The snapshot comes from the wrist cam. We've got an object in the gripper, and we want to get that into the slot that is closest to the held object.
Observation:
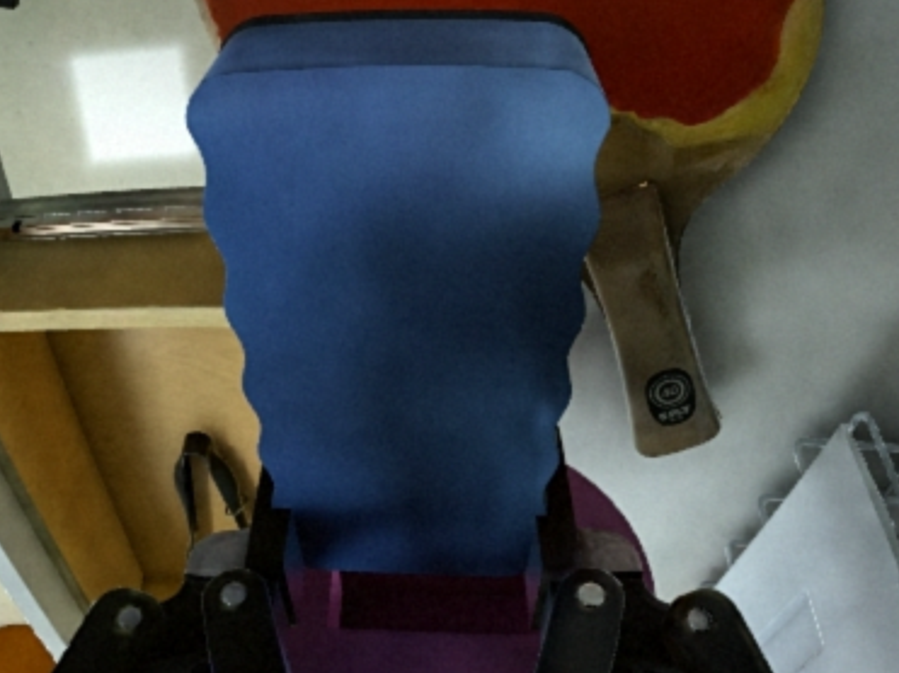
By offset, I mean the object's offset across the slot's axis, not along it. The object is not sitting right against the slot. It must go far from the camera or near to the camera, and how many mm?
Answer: Near to the camera, by 1.8 mm.
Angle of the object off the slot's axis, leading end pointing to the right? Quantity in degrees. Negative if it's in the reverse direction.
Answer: 1
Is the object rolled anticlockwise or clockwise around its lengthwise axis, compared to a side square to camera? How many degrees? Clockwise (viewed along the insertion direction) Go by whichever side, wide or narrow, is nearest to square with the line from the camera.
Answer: clockwise, 4°
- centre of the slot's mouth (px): (449, 587)
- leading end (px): (412, 533)
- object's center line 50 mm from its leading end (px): (408, 362)
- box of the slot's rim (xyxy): [324, 539, 571, 635]
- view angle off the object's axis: 35°
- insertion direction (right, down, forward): [0.06, 0.66, 0.75]
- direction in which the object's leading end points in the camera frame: [0.07, 0.66, 0.75]
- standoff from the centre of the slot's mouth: 18.6 mm
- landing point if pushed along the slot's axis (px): (412, 578)
